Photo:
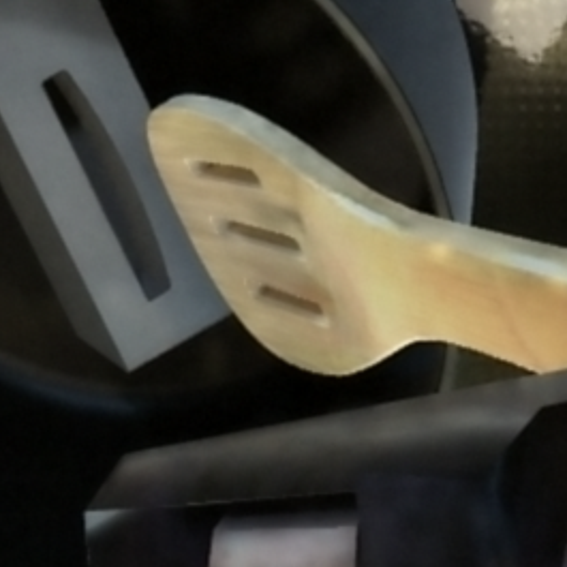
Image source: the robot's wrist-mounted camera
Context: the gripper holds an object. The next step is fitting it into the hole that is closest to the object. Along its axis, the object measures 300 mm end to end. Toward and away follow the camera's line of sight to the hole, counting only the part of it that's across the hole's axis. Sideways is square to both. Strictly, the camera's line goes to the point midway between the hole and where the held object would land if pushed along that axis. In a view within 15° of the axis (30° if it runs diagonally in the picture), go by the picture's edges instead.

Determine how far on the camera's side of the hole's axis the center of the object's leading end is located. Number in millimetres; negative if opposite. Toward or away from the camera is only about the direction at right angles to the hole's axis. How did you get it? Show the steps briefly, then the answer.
Leading end at (188, 209), hole at (112, 184)
Gap along the axis ≈ 10.4 mm
Pushed straight in, it lands at (173, 203)
Its miss has a component of 63.1 px further from the camera
Scale that way ≈ 4.36 px/mm
Offset = 63.1 / 4.36 = 14.5 mm
=> -14.5
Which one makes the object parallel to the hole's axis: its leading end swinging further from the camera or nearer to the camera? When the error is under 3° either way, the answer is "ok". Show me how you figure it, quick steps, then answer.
Leading end at (188, 209)
50 mm back along its center line: (270, 237)
If it were straight, that would be at (272, 243)
The difference has a component of 4.4 px nearer to the camera
At about 4.92 px/mm, that's 4.4 / 4.92 = 0.9 mm
Its tail end leans asin(0.9 / 50) = 1° that way, so its leading end points further from the camera
=> ok
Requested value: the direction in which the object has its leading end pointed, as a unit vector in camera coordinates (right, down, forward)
[-0.25, -0.13, 0.96]
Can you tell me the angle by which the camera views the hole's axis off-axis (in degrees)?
18
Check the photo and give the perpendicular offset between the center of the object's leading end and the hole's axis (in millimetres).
14.5
